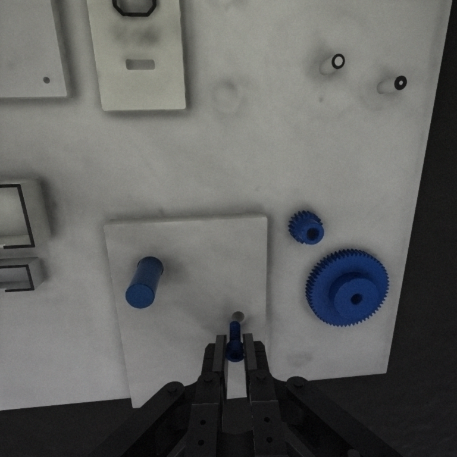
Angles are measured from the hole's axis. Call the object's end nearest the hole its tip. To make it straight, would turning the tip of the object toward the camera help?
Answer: No
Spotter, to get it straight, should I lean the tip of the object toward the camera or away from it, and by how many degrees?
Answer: Away from the camera, 9°
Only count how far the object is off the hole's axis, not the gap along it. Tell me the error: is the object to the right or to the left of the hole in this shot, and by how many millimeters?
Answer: To the left, 3 millimeters
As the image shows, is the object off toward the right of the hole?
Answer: No
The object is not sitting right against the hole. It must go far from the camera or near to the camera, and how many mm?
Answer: Near to the camera, by 5 mm.
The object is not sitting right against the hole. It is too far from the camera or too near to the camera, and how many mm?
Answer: Too far from the camera, by 5 mm.
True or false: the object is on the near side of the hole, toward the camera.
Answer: False
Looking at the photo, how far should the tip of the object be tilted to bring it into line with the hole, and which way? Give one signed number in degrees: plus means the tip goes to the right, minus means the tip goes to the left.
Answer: -8°
